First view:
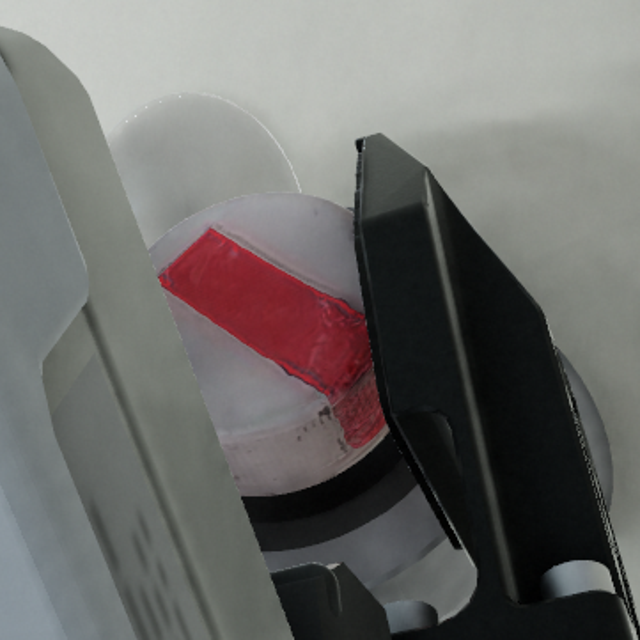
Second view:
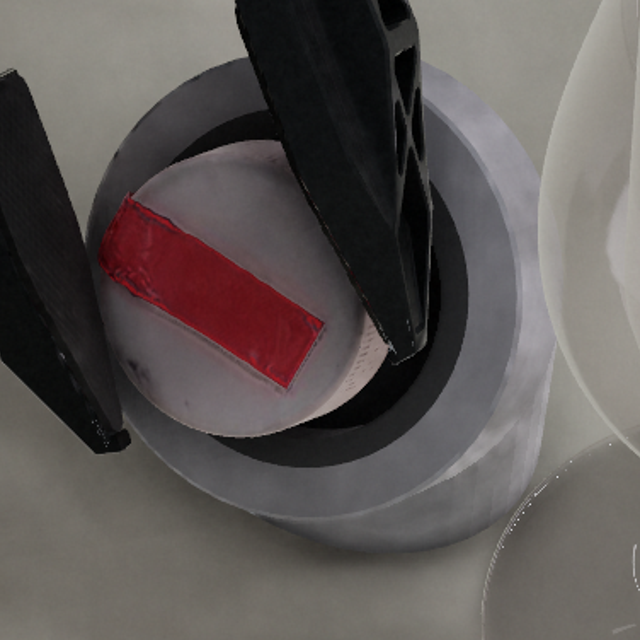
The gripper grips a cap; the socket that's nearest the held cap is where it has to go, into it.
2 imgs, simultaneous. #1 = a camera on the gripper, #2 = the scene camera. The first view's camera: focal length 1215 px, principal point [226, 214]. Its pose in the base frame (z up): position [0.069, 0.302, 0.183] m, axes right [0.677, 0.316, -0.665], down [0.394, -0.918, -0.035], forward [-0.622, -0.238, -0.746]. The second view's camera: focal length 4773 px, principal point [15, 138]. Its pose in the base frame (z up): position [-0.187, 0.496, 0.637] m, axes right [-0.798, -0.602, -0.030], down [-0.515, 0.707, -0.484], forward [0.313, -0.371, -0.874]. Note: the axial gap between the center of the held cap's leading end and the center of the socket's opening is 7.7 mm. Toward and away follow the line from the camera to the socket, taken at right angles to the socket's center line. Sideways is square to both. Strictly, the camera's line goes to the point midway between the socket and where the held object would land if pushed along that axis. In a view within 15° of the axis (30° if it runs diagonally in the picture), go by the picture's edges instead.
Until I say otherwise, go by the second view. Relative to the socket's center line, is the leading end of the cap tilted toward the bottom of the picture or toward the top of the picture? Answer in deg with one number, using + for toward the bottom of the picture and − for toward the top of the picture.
-1
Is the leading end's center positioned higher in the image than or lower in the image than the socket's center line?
Higher
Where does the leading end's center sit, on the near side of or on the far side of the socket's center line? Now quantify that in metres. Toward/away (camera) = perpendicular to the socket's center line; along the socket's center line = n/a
0.001 m to the far side
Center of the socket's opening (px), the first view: [284, 384]
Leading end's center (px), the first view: [275, 365]
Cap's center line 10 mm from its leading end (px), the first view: [254, 323]
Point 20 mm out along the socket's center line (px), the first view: [243, 303]
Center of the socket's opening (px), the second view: [296, 287]
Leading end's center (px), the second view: [267, 282]
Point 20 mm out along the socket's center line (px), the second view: [242, 304]
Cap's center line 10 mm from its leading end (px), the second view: [240, 292]
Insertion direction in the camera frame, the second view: [0.41, -0.09, 0.91]
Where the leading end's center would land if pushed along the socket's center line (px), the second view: [287, 276]
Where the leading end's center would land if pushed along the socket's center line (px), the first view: [291, 394]
